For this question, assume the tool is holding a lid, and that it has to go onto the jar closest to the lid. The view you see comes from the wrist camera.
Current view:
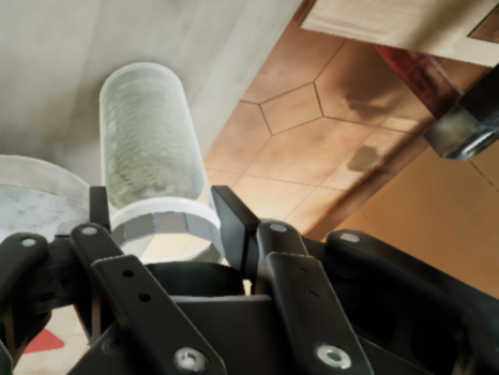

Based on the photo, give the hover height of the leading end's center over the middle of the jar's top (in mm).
7.8 mm
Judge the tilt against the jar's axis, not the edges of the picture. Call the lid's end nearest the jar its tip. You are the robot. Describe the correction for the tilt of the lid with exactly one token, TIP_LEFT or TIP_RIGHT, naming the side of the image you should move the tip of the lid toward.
TIP_LEFT
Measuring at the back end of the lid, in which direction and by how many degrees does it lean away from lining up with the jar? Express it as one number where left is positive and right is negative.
+2°
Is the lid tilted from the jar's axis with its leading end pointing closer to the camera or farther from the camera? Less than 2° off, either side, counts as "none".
Closer
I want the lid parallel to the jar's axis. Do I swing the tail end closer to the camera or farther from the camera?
Closer
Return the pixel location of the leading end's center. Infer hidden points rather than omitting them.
(169, 281)
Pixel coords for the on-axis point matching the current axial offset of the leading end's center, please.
(167, 282)
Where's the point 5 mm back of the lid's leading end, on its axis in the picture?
(171, 295)
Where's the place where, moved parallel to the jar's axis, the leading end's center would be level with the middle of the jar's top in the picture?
(166, 261)
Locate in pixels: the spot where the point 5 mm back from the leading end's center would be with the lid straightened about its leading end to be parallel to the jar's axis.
(171, 294)
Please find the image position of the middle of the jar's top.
(164, 262)
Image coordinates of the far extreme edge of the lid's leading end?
(172, 296)
